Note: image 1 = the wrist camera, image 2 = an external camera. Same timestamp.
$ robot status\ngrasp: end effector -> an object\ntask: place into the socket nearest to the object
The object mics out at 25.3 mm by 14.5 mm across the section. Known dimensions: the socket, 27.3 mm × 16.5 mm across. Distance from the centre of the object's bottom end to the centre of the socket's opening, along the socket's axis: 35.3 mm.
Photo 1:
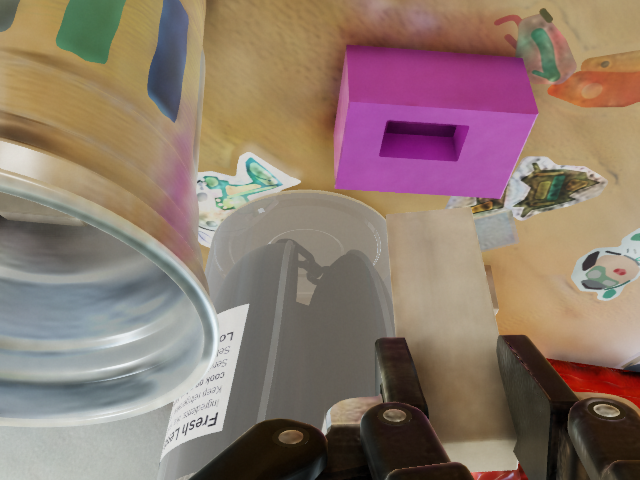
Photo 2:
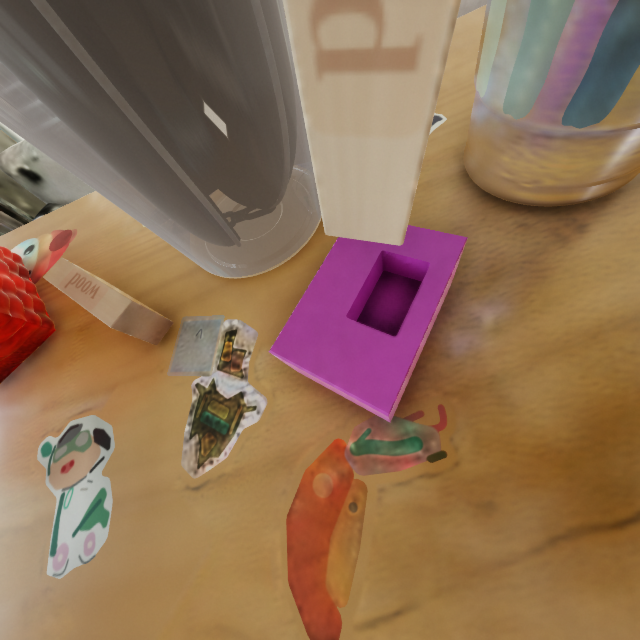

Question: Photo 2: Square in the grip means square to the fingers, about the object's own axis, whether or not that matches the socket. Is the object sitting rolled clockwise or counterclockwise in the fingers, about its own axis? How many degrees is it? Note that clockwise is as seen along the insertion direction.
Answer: Counterclockwise, 7°

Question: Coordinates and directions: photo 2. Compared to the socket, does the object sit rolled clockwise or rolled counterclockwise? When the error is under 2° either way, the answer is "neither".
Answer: Counterclockwise

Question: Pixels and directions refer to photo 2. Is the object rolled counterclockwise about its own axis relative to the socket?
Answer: Yes

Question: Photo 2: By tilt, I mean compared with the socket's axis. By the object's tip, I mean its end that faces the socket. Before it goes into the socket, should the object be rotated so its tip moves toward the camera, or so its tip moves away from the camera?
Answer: It should be rotated so its tip moves toward the camera.

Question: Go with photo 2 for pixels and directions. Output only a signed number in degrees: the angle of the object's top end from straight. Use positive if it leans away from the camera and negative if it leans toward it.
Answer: -2

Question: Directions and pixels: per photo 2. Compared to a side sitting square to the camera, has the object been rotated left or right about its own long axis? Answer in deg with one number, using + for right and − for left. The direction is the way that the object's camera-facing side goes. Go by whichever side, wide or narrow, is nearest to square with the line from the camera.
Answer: -9

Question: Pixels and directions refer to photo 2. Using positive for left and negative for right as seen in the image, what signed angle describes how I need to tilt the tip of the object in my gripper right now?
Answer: -7°

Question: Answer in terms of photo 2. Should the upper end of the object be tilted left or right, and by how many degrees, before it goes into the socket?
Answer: Left, 7 degrees

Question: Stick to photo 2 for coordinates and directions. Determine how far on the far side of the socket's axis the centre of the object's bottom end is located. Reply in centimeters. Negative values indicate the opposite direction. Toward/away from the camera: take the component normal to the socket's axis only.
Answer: 0.2

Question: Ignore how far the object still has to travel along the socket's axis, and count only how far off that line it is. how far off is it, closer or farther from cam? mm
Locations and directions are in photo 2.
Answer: farther, 2 mm

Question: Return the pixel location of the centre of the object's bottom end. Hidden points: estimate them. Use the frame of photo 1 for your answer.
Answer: (428, 227)

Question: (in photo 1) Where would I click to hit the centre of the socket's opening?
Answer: (423, 141)

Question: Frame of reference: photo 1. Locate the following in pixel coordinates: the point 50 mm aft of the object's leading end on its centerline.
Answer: (448, 363)

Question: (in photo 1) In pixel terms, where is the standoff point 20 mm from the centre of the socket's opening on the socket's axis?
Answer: (429, 185)

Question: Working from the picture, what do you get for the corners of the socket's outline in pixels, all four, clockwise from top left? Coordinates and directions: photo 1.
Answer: (386, 120), (469, 125), (457, 161), (378, 156)

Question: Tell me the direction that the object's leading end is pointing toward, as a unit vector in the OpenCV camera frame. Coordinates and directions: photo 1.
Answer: [0.01, -0.70, 0.71]

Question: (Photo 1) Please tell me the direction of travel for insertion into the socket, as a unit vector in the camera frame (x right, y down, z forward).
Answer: [0.00, -0.78, 0.62]

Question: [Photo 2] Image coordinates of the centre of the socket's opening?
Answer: (388, 290)

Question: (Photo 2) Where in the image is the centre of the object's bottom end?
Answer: (376, 191)

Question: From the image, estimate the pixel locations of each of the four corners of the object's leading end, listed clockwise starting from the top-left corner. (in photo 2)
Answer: (356, 146), (424, 149), (402, 247), (324, 236)

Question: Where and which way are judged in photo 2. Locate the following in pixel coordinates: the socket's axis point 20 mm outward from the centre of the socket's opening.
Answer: (386, 248)

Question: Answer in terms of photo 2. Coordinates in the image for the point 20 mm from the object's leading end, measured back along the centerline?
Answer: (385, 60)

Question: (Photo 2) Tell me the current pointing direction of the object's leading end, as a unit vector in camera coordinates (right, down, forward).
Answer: [0.14, 0.38, 0.91]

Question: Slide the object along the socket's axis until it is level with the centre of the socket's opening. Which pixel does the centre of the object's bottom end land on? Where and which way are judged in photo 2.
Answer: (383, 284)

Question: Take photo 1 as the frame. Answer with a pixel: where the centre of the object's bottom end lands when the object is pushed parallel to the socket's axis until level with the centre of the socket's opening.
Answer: (417, 145)

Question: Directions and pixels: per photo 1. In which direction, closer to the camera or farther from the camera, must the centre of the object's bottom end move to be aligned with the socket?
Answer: Closer

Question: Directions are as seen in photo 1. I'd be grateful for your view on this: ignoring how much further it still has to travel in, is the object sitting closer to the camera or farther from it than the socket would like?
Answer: farther
